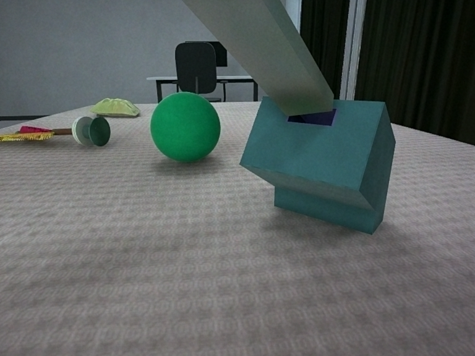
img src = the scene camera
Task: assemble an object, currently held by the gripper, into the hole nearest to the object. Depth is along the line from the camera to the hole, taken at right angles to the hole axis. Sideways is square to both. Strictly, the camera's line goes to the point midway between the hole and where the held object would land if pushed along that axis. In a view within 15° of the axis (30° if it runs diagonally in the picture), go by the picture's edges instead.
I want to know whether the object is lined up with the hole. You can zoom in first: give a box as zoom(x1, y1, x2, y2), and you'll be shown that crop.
zoom(210, 0, 380, 170)
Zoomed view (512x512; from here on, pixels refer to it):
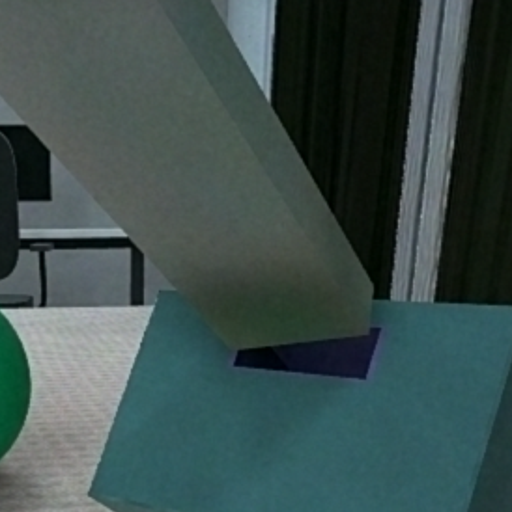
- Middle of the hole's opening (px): [304, 347]
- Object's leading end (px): [300, 319]
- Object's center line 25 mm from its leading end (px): [233, 228]
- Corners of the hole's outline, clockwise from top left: [248, 318], [381, 327], [365, 379], [232, 366]
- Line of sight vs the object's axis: 36°
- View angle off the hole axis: 34°
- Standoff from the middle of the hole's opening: 4.5 mm
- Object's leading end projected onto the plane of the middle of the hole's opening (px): [309, 333]
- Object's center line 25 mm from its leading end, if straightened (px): [235, 227]

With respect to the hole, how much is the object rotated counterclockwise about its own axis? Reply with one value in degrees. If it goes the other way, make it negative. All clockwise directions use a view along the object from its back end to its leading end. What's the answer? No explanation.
11

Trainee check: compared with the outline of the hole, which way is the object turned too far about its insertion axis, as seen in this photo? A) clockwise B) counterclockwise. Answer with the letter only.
B

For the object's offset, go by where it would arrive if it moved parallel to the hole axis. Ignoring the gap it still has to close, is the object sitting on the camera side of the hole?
No
